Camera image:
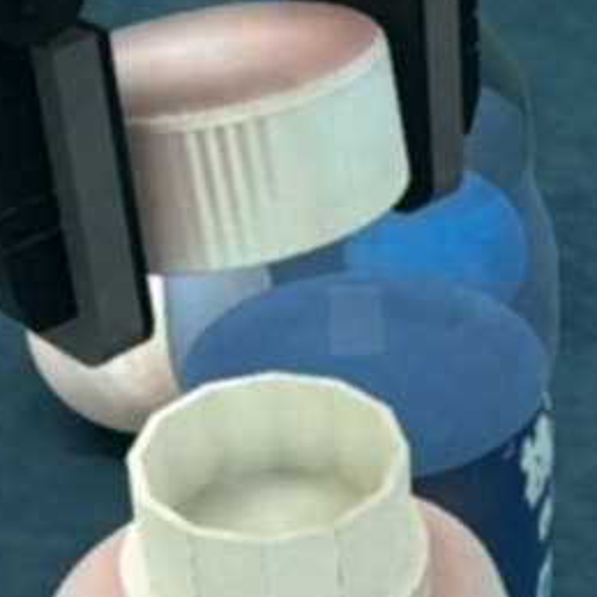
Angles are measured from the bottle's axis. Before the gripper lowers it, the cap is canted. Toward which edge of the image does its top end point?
Left

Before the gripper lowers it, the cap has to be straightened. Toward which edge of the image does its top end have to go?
Right

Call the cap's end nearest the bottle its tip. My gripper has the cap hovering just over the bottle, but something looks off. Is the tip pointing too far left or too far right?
Too far right.

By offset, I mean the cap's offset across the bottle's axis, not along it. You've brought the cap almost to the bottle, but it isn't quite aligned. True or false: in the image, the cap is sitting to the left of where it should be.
True

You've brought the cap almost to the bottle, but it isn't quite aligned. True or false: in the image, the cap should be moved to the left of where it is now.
False

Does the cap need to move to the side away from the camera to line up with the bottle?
No

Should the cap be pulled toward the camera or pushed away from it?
pulled

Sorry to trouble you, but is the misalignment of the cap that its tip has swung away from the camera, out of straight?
No
